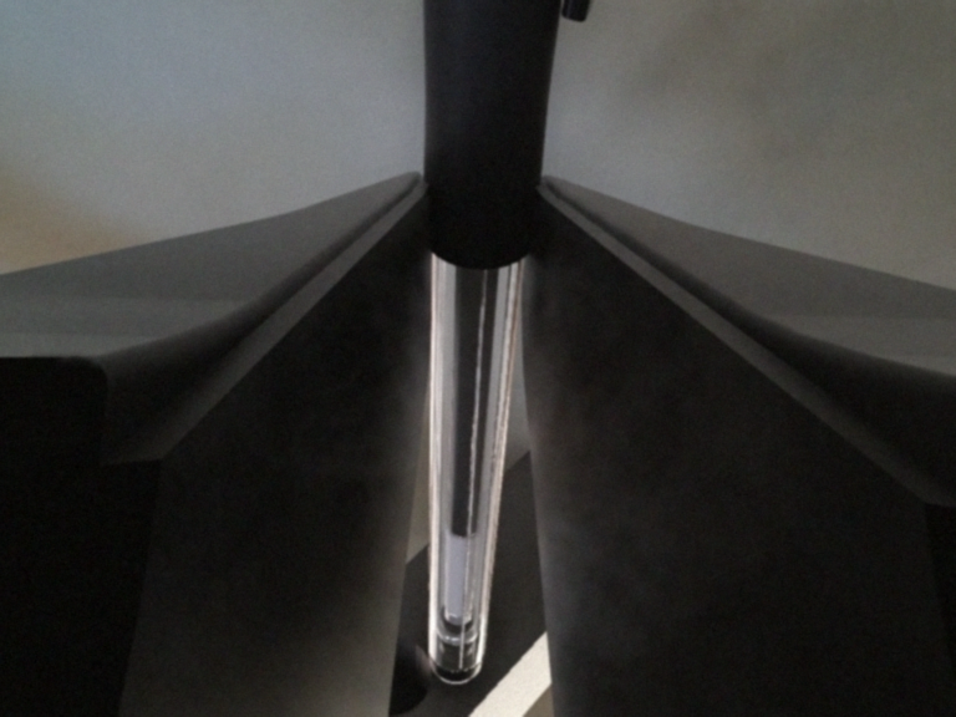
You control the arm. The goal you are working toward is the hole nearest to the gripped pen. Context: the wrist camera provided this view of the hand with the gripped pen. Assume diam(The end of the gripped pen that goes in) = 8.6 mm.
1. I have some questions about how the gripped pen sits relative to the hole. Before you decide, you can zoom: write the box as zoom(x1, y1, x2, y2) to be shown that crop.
zoom(260, 367, 610, 717)
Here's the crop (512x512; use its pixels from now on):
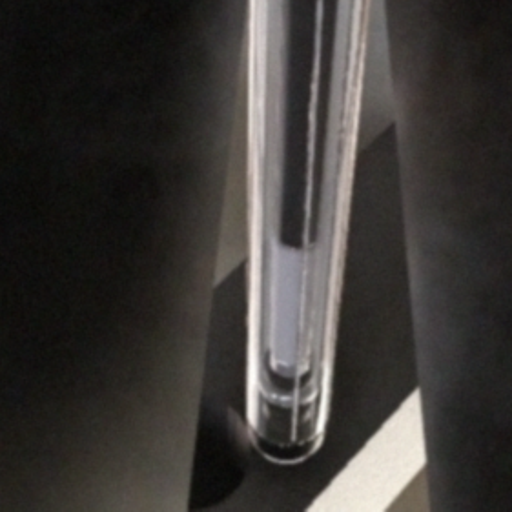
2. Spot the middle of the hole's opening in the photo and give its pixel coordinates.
(191, 450)
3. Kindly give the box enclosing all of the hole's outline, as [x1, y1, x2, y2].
[132, 395, 250, 509]
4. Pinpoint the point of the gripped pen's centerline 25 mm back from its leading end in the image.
(293, 301)
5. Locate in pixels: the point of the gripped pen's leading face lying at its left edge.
(247, 431)
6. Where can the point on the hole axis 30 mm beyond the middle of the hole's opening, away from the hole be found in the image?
(186, 319)
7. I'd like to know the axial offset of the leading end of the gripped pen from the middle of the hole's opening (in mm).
1.8
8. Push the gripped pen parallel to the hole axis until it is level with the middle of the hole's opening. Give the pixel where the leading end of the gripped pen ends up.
(285, 438)
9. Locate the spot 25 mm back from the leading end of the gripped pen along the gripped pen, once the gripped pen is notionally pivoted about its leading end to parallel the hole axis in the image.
(297, 322)
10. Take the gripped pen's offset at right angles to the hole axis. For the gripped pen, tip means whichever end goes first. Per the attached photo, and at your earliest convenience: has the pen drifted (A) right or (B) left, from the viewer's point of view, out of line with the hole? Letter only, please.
A
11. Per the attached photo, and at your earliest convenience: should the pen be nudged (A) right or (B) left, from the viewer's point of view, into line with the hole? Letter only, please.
B
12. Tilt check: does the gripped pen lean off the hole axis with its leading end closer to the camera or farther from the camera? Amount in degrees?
5° closer
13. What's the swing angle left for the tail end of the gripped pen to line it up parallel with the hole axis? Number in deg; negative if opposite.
-1
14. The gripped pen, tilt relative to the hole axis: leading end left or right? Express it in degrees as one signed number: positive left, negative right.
-1
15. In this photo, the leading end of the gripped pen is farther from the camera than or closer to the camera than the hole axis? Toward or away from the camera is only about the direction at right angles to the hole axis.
farther
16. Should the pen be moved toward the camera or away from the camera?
toward the camera
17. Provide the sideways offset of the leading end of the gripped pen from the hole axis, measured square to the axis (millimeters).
10.1
